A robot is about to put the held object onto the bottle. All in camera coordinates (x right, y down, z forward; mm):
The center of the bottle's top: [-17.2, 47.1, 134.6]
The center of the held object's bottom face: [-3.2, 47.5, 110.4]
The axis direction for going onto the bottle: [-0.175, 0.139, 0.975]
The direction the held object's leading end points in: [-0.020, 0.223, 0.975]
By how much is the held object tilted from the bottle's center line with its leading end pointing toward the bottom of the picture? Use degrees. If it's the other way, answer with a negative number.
5
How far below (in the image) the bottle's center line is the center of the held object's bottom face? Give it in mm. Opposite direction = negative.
3.9
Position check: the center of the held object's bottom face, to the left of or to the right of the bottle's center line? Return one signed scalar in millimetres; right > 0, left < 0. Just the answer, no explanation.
9.6
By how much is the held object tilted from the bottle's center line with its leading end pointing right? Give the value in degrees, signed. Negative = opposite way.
9
